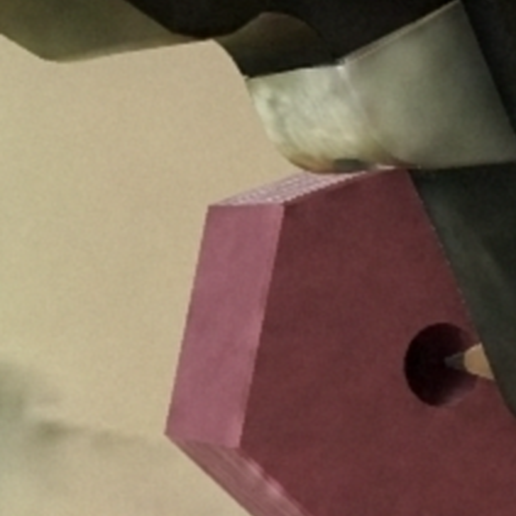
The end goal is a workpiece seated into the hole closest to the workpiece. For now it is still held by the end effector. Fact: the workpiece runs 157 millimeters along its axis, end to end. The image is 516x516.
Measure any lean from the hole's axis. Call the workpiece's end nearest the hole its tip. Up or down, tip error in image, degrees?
Down 4.0°
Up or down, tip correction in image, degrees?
Up 4.0°
